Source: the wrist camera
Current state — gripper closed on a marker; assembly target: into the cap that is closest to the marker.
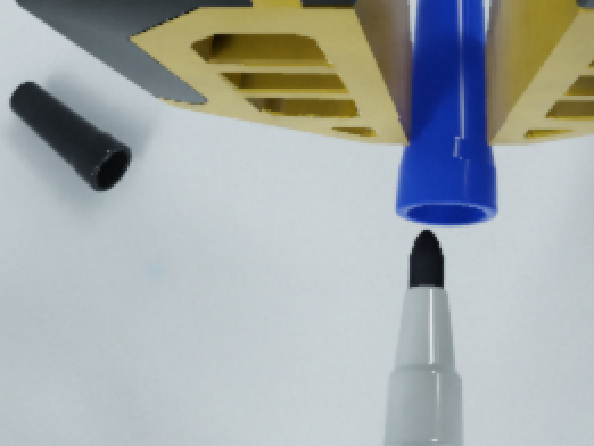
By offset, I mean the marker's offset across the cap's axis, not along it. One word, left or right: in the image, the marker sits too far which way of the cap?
left
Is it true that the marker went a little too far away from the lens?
No
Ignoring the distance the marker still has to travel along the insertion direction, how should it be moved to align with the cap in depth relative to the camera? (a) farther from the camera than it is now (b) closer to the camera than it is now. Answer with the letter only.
a
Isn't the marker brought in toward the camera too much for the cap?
Yes
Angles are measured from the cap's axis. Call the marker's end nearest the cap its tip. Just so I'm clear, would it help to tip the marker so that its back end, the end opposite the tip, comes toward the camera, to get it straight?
No
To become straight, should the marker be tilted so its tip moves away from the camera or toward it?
It should be tilted so its tip moves toward the camera.
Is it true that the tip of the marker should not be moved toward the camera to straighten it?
No
